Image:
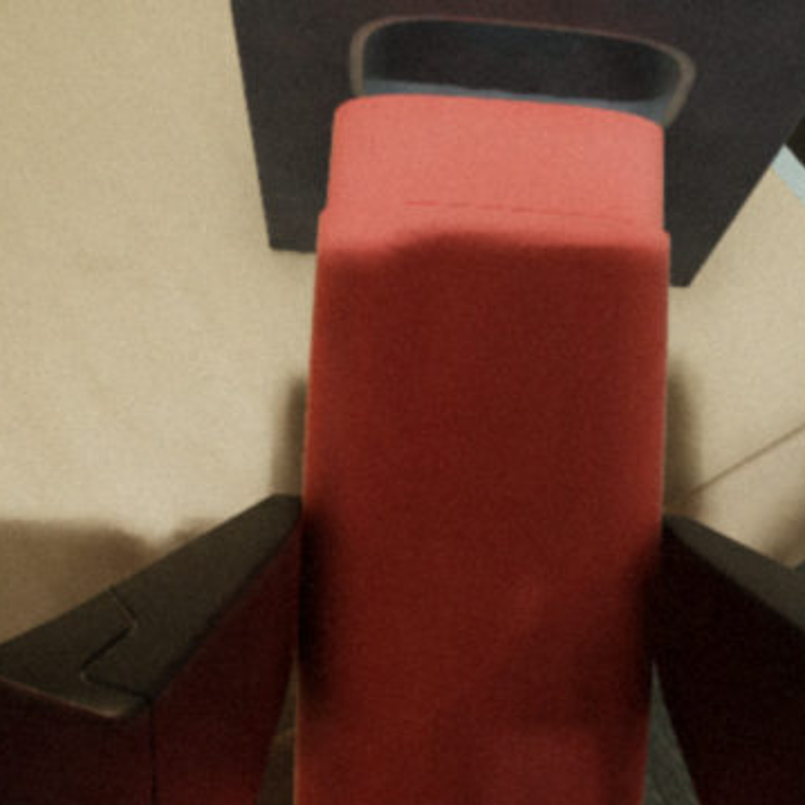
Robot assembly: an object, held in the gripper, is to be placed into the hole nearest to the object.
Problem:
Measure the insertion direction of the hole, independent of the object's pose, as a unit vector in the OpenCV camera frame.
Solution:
[0.07, -0.92, 0.38]
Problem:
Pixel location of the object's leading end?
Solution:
[496, 133]
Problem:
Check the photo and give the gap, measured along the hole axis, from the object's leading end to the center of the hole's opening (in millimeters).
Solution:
13.6 mm
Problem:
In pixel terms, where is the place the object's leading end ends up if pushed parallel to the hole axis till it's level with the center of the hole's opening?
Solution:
[500, 49]
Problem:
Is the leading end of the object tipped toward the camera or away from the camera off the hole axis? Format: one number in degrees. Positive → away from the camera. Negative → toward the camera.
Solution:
-12.5
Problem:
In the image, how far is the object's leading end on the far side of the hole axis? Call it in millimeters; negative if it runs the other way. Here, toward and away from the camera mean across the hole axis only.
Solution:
-6.1
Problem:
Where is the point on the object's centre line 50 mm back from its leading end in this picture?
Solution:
[477, 533]
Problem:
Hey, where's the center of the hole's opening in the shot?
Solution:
[518, 82]
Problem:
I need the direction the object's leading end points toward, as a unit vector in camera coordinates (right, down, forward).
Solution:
[0.06, -0.98, 0.17]
